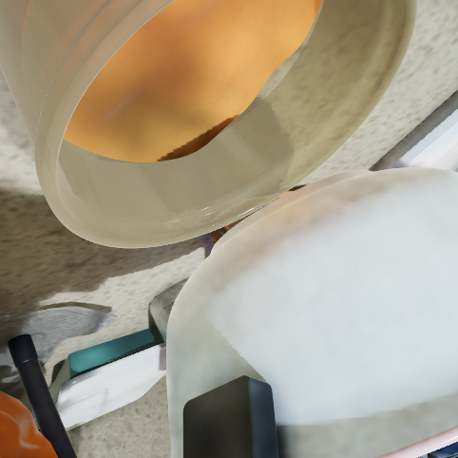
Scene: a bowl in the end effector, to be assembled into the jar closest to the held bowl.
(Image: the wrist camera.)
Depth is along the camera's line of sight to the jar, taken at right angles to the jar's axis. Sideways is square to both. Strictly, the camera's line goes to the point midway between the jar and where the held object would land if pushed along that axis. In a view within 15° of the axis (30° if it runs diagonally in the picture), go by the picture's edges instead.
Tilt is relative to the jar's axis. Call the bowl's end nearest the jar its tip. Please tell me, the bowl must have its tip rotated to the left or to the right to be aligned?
To the left.

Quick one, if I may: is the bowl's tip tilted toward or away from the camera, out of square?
Toward

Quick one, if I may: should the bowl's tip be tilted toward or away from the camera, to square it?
Away

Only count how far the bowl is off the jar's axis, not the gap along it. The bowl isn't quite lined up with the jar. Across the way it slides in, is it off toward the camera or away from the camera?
away

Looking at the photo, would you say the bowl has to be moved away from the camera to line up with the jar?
No

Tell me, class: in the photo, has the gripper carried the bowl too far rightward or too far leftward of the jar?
It has carried it too far rightward.
